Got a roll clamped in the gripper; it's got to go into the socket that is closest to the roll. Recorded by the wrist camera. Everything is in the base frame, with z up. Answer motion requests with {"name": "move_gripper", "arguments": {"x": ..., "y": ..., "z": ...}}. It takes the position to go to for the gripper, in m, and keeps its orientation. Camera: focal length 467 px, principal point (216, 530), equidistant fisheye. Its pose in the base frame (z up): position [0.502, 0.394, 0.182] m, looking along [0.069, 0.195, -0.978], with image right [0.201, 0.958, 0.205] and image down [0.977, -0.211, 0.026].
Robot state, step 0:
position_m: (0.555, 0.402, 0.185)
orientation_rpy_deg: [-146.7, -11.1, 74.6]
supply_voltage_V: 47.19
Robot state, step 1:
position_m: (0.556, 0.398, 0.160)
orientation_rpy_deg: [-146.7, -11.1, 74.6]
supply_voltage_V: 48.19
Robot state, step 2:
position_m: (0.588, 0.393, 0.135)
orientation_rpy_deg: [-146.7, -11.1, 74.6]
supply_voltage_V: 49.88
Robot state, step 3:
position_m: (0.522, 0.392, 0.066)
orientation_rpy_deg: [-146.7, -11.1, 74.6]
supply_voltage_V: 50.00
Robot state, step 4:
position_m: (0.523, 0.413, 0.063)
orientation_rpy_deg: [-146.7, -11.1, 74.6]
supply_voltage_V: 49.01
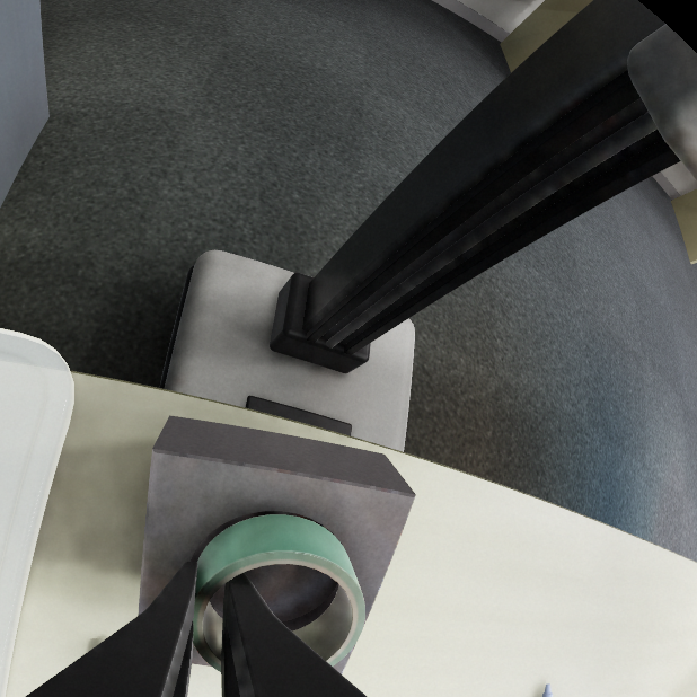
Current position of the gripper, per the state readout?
(0.523, 0.413, 0.063)
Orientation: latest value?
[-146.7, -11.1, 74.6]
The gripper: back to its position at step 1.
{"name": "move_gripper", "arguments": {"x": 0.556, "y": 0.398, "z": 0.160}}
